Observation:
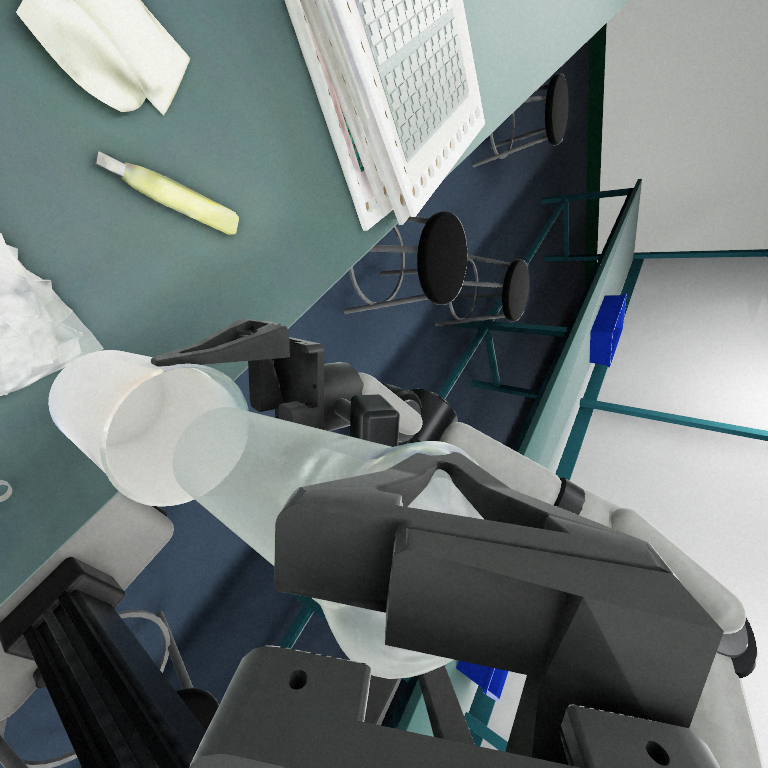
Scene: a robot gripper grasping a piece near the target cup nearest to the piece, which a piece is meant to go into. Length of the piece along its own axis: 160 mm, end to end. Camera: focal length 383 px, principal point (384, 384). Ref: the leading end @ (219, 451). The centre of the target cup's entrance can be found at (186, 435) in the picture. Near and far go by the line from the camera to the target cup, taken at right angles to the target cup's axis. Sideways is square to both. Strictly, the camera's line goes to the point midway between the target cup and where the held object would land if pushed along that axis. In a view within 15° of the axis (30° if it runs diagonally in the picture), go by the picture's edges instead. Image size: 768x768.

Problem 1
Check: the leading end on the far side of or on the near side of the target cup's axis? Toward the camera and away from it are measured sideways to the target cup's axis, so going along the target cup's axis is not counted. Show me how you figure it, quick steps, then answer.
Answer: Leading end at (219, 451), target cup at (186, 435)
Gap along the axis ≈ 31.9 mm
Pushed straight in, it lands at (191, 437)
Its miss has a component of 5.2 px to the far side
Scale that way ≈ 1.48 px/mm
Offset = 5.2 / 1.48 = 3.5 mm
Final answer: Far side

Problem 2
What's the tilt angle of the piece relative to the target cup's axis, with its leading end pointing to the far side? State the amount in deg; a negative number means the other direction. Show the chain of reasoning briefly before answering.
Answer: Leading end at (219, 451)
50 mm back along its center line: (277, 480)
If it were straight, that would be at (274, 479)
The difference has a component of 2.3 px to the far side
At about 1.47 px/mm, that's 2.3 / 1.47 = 1.6 mm
Its rear end leans asin(1.6 / 50) = 2° that way, so its leading end points to the near side
Final answer: -2

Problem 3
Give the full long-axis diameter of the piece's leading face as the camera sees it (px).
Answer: 99 px

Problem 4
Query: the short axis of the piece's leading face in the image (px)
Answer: 75 px

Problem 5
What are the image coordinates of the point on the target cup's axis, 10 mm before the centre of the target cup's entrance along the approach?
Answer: (195, 439)

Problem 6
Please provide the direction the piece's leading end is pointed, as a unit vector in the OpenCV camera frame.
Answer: [-0.81, -0.18, 0.56]
